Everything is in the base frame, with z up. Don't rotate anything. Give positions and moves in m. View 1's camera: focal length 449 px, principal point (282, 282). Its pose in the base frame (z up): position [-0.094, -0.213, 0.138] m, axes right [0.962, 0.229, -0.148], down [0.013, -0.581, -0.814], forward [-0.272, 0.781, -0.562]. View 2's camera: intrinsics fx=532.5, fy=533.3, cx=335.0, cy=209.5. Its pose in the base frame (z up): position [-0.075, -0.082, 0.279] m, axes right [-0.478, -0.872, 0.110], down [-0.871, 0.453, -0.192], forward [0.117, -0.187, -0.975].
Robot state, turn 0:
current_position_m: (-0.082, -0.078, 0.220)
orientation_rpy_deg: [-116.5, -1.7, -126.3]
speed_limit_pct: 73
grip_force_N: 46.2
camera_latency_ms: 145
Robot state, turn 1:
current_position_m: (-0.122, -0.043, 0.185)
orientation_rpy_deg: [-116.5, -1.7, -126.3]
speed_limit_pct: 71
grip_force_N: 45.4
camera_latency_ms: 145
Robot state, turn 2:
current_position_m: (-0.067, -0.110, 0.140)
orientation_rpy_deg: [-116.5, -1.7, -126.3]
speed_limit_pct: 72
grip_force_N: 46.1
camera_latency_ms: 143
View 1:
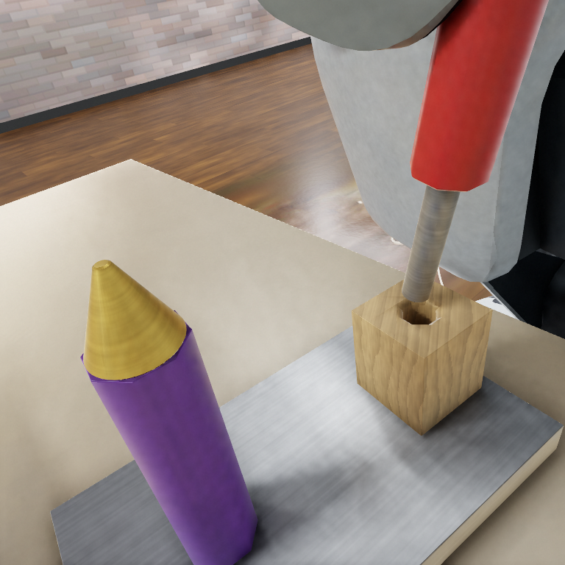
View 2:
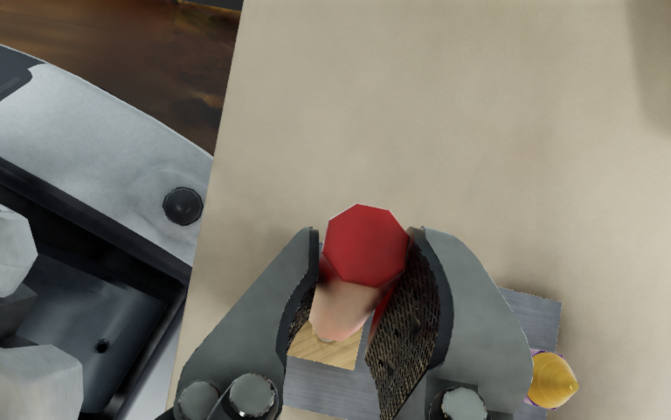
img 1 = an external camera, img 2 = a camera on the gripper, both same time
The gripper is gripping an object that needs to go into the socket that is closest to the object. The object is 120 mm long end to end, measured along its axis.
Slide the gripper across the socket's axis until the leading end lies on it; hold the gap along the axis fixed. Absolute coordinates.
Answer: (-0.066, -0.111, 0.140)
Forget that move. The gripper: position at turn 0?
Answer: (-0.082, -0.078, 0.220)
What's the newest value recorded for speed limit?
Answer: 72%
